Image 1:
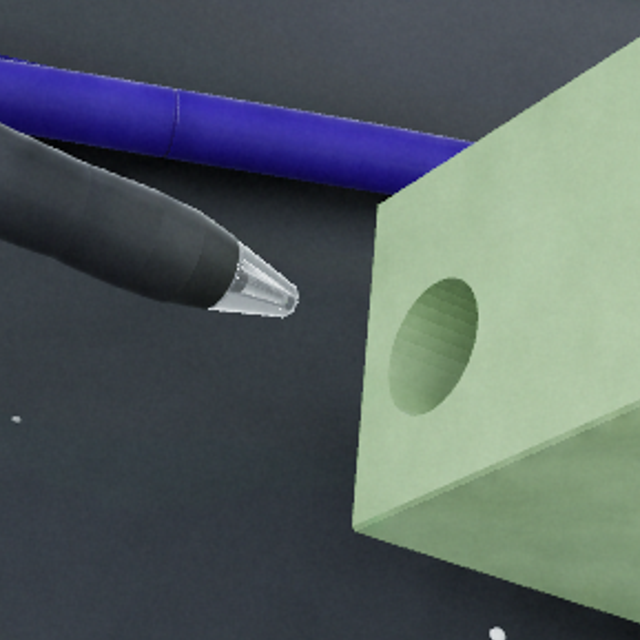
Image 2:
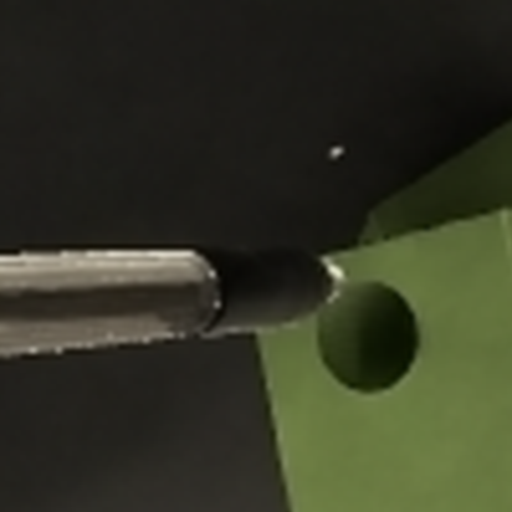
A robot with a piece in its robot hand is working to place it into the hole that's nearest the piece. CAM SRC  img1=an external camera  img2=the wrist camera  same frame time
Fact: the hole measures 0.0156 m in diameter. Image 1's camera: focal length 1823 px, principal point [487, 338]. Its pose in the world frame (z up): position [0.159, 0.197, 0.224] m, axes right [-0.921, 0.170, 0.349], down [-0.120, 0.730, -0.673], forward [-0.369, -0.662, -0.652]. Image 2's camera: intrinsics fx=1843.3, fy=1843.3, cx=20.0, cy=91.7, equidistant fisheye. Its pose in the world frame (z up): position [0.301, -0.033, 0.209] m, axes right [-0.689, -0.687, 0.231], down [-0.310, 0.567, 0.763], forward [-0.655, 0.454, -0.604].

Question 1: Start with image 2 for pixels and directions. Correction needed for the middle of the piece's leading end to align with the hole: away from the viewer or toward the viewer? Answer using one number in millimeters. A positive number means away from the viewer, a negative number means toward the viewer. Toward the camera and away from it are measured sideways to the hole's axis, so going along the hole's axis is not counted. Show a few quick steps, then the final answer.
Image 2: leading end at [334, 281], hole at [367, 336]
Image 1: leading end at [290, 302], hole at [432, 346]
Let g be the gap along the axis, d the offset away from image 2's camera, and s the offset downward in image 2
s ≈ -7.9 mm
In image 2 it looks 3.6 mm out along the axis: 0.43 g + 0.9 d + 0.03 s = 3.6
In image 1 it looks 15.8 mm out along the axis: 0.85 g - 0.22 d - 0.48 s = 15.8
Solving: g = 13.6 mm, d = -2.2 mm
Answer: 2.2
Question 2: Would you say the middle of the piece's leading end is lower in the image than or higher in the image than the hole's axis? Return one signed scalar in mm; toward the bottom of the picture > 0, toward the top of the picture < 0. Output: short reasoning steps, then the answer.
Leading end at [334, 281], hole at [367, 336]
Gap along the axis ≈ 13.6 mm
Pushed straight in, it lands at [376, 279]
Its miss has a component of 56.6 px toward the top of the picture
Scale that way ≈ 7.16 px/mm
Offset = 56.6 / 7.16 = 7.9 mm
Answer: -7.9
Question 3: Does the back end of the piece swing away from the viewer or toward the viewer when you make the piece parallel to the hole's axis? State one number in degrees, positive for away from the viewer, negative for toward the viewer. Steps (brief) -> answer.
If it were straight, the piece would be seen about 26° from end-on
It's seen about 26° from end-on
Its back end leans 26 - 26 = 0°
Answer: 0
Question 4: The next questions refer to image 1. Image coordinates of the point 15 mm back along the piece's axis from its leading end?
[169, 252]
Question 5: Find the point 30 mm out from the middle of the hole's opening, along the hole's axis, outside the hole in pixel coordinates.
[191, 249]
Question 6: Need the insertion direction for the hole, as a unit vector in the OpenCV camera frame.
[0.77, 0.32, 0.55]
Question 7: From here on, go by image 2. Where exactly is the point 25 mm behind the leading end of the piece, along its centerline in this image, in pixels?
[245, 288]
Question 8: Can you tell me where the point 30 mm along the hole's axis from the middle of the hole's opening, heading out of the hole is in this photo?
[266, 349]
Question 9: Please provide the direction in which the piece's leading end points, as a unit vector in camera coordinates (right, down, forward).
[0.58, 0.06, 0.82]
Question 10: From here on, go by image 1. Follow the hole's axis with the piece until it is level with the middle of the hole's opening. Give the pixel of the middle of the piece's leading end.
[391, 342]
